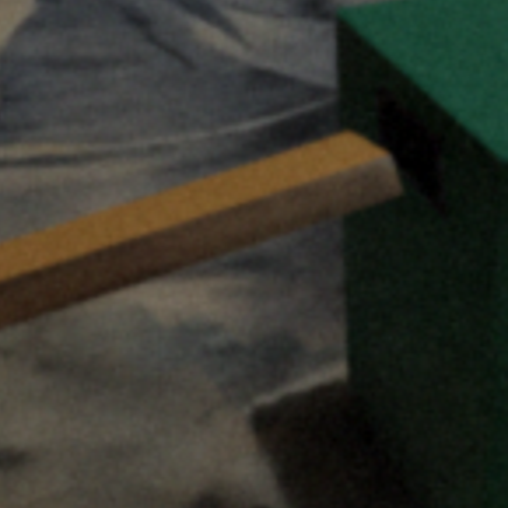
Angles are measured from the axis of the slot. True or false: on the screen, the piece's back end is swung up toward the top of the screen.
False
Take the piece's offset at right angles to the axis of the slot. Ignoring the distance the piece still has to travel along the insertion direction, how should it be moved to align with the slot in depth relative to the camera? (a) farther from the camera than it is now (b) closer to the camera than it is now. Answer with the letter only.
a
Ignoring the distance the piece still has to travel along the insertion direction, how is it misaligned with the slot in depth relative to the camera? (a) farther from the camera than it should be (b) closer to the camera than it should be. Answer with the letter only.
b
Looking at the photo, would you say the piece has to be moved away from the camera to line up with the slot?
Yes
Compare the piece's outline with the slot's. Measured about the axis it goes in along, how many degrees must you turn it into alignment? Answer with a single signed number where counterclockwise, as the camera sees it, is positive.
-12 degrees
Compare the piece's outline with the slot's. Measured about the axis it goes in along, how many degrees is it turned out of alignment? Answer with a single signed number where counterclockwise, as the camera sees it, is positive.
+12 degrees
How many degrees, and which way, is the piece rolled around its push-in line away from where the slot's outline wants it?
12° counterclockwise.
